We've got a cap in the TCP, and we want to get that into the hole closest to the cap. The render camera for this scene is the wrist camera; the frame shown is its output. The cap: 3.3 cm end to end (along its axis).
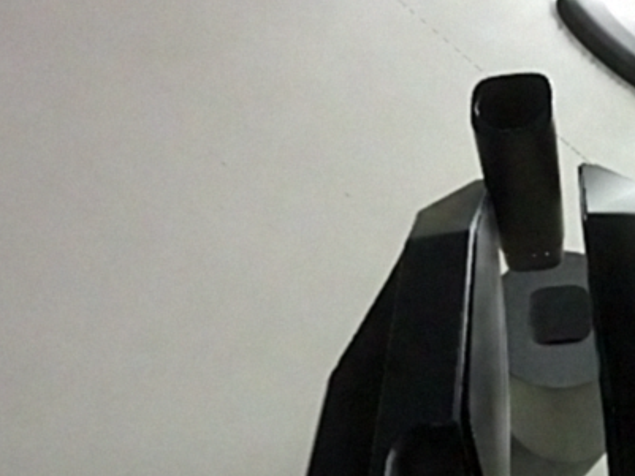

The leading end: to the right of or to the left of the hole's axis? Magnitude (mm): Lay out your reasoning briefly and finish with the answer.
Leading end at (534, 246), hole at (559, 314)
Gap along the axis ≈ 17.2 mm
Pushed straight in, it lands at (541, 302)
Its miss has a component of 16.6 px to the left
Scale that way ≈ 5.8 px/mm
Offset = 16.6 / 5.8 = 2.9 mm
So: Left, 2.9 mm
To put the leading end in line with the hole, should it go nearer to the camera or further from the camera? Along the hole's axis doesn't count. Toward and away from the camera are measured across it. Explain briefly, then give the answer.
Leading end at (534, 246), hole at (559, 314)
Gap along the axis ≈ 17.2 mm
Pushed straight in, it lands at (541, 302)
Its miss has a component of 13.6 px further from the camera
Scale that way ≈ 5.13 px/mm
Offset = 13.6 / 5.13 = 2.7 mm
So: Nearer
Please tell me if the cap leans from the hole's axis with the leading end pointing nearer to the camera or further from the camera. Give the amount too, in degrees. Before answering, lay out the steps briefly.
Leading end at (534, 246)
30 mm back along its center line: (514, 118)
If it were straight, that would be at (517, 115)
The difference has a component of 2.8 px nearer to the camera
At about 5.59 px/mm, that's 2.8 / 5.59 = 0.5 mm
Its back end leans asin(0.5 / 30) = 1° that way, so its leading end points further from the camera
So: Further, 1°
